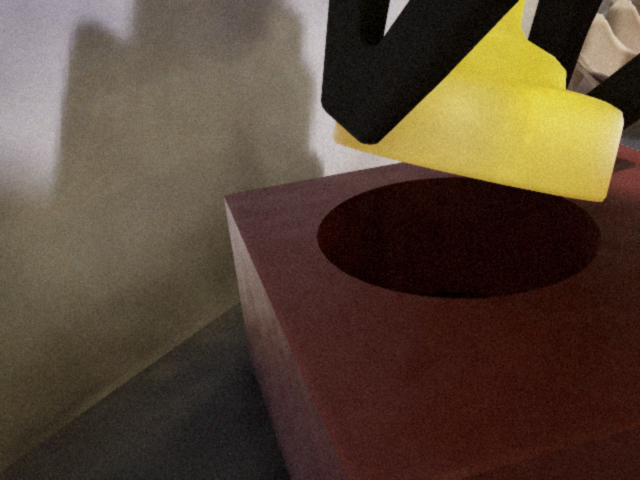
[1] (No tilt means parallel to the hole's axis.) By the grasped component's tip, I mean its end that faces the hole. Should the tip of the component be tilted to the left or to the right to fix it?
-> The tip should be tilted to the right.
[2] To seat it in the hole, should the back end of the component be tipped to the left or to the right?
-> left
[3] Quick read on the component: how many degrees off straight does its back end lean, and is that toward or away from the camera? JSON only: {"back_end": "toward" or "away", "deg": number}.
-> {"back_end": "away", "deg": 17}
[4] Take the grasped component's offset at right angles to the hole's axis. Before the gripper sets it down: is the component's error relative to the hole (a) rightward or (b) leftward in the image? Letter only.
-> a
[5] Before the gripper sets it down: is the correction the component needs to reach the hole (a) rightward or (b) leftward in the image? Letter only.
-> b
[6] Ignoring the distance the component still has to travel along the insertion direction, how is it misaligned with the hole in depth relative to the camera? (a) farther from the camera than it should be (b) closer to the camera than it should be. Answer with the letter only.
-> a
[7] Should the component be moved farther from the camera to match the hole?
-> No
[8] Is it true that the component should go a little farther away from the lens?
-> No
